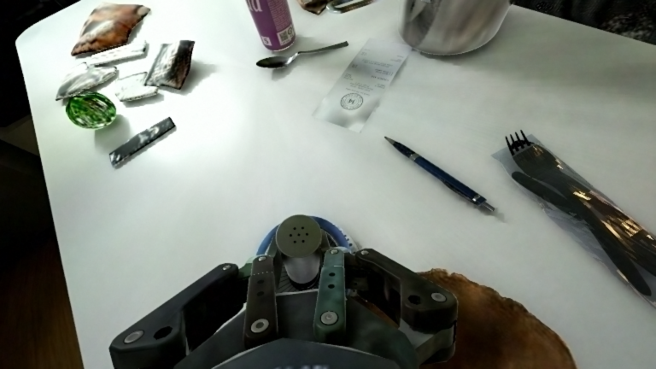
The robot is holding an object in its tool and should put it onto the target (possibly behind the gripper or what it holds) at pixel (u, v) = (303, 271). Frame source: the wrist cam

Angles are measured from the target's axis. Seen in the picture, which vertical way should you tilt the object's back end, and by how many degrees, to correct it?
Down, 12°
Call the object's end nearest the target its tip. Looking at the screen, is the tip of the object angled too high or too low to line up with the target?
Too low
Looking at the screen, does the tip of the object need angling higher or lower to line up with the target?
Higher
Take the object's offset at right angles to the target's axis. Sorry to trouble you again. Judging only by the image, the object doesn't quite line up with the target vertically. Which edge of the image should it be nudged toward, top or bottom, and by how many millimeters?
Bottom, 4.7 mm
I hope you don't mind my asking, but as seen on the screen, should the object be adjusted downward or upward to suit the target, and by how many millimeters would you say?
Downward, 4.7 mm
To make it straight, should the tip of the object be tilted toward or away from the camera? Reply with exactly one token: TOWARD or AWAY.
TOWARD
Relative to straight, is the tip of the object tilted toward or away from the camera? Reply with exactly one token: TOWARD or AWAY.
AWAY
